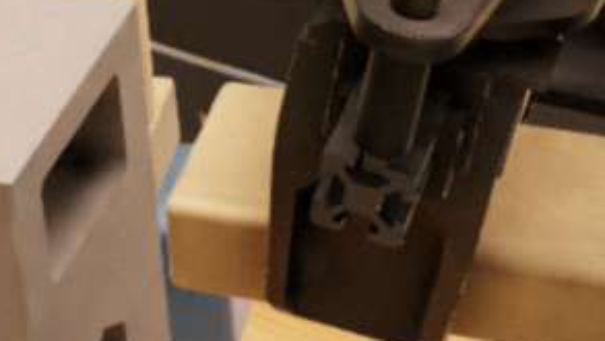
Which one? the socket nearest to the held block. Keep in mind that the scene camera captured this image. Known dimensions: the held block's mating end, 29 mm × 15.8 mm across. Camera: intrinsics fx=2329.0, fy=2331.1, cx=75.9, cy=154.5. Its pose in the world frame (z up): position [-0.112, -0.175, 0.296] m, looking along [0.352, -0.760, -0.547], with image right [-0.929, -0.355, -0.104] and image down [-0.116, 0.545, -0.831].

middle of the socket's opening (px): (86, 176)
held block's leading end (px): (195, 181)
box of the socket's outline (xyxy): [39, 69, 128, 288]
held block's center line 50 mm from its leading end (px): (555, 240)
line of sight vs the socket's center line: 70 degrees
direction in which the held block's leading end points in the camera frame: [-0.94, -0.15, 0.30]
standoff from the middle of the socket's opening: 16.8 mm
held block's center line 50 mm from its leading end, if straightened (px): (554, 226)
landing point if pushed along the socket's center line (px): (83, 167)
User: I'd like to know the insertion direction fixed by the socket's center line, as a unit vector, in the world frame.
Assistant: [1.00, 0.00, 0.00]
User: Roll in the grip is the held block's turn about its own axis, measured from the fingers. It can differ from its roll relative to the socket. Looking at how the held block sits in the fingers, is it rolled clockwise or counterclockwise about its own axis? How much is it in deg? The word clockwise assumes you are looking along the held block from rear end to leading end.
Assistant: counterclockwise, 6 degrees
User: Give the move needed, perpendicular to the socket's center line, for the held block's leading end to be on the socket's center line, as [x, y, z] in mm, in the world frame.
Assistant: [0.0, -0.5, -1.9]
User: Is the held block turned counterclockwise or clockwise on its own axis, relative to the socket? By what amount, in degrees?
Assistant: counterclockwise, 5 degrees
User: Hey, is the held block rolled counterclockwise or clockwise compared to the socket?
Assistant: counterclockwise
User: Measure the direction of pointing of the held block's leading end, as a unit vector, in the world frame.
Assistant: [1.00, 0.02, 0.06]
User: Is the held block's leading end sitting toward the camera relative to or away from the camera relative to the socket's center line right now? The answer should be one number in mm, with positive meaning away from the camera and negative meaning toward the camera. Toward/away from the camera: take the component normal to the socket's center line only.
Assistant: -1.5
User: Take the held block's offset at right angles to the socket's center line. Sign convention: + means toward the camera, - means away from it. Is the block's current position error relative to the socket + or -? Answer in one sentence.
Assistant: The error is +.
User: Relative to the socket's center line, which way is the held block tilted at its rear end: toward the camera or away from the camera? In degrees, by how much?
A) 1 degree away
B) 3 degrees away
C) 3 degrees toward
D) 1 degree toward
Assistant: B
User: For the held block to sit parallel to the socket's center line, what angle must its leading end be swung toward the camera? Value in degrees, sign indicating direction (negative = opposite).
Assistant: -3
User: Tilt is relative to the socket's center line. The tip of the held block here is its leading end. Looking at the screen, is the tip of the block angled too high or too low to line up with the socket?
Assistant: Too high
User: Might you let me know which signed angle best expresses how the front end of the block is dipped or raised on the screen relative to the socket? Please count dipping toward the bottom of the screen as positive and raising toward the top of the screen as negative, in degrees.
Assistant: -2°
